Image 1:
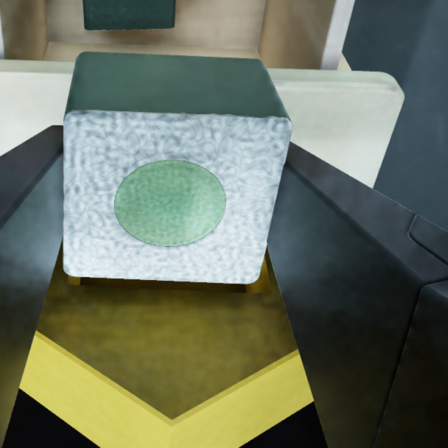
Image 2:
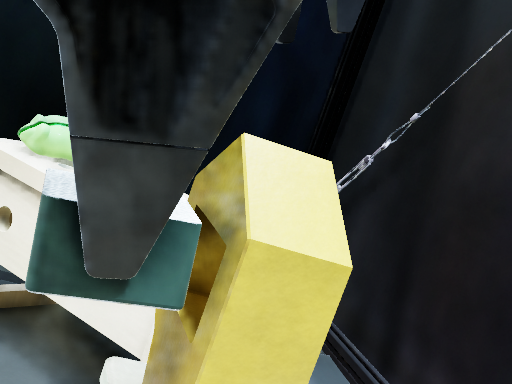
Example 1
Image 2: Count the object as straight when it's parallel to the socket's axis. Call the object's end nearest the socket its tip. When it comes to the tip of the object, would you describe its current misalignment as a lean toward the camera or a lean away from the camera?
Toward
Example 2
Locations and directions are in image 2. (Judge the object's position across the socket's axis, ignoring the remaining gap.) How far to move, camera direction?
3.5 mm away from the camera.
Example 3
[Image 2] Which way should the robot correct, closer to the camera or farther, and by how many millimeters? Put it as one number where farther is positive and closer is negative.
+3.5 mm
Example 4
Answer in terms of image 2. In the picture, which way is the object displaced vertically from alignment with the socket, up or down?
Up
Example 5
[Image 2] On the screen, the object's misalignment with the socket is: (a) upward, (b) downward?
(a) upward
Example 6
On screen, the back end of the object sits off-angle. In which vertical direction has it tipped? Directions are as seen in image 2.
Down
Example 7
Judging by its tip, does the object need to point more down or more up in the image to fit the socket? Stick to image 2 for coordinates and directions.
down
